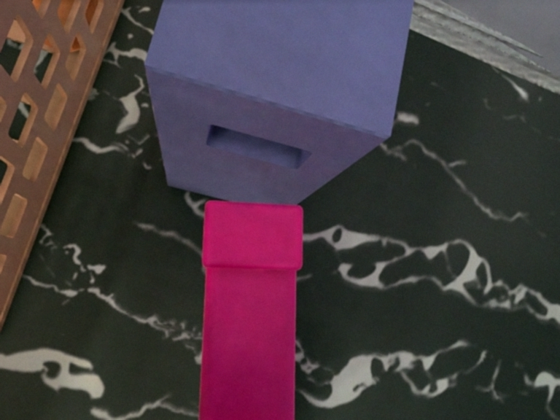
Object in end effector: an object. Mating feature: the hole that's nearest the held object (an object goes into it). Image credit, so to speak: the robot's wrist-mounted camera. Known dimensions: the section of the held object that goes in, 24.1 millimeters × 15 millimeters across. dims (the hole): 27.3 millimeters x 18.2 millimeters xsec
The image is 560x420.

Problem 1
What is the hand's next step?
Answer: Tilt the object's back end 11 deg to the left, pivoting on its leading end. Turn it 2 deg clockwise, as seen from its back end. Move the object 2.4 mm to the left and 2.6 mm away from the viewer. Then slide it straight in.
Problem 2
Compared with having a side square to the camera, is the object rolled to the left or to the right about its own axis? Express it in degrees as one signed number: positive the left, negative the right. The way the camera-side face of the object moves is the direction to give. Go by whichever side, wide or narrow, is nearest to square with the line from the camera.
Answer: -5
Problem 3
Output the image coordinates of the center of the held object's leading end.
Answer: (252, 207)
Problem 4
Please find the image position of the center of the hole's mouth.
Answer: (256, 148)
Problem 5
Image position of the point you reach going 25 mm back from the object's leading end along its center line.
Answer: (248, 306)
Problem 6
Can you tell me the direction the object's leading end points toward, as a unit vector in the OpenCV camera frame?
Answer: [0.02, -0.98, 0.18]
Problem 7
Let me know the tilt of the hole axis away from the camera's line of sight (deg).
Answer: 72
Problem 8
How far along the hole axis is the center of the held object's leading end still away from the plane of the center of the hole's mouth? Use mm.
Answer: 16.5 mm
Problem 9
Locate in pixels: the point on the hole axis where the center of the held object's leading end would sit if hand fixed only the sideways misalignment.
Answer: (243, 207)
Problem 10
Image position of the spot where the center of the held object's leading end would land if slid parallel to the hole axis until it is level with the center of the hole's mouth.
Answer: (266, 147)
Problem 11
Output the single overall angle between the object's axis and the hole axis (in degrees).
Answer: 11
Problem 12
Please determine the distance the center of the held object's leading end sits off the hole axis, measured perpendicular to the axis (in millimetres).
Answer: 3.5
